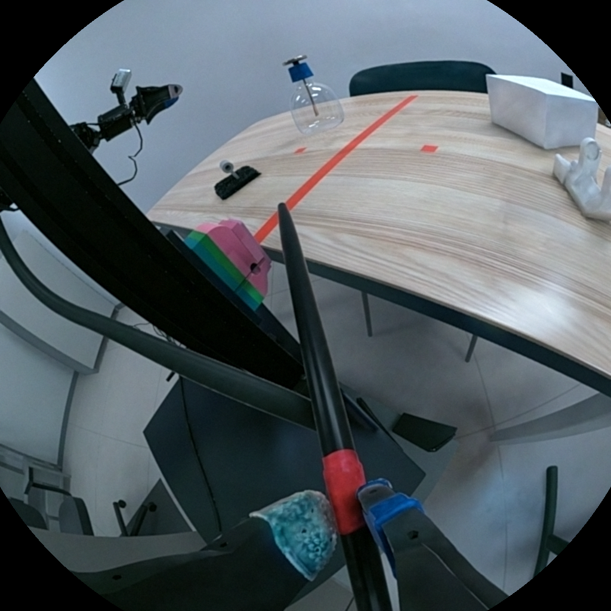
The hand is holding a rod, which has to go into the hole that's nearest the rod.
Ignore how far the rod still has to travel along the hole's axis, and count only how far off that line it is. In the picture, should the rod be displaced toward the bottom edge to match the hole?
Yes
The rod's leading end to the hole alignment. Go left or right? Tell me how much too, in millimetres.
4.3 mm left
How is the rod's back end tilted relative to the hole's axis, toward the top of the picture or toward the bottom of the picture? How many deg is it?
6.7° down
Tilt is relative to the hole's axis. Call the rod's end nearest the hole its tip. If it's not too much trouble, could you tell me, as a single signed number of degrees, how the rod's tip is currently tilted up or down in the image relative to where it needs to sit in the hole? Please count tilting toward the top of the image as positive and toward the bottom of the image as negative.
+6.7°
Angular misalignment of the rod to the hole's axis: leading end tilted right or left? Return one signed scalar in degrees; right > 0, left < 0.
15.2
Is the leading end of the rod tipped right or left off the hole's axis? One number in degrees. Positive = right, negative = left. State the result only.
15.2
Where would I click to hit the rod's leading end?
(281, 205)
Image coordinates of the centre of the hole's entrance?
(228, 167)
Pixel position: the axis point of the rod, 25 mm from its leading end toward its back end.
(285, 220)
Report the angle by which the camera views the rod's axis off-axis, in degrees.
27.1
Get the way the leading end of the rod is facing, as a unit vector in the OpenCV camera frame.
[-0.17, -0.76, 0.63]
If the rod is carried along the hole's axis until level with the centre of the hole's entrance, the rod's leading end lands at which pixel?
(230, 163)
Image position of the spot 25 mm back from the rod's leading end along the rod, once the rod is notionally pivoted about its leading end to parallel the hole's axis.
(294, 215)
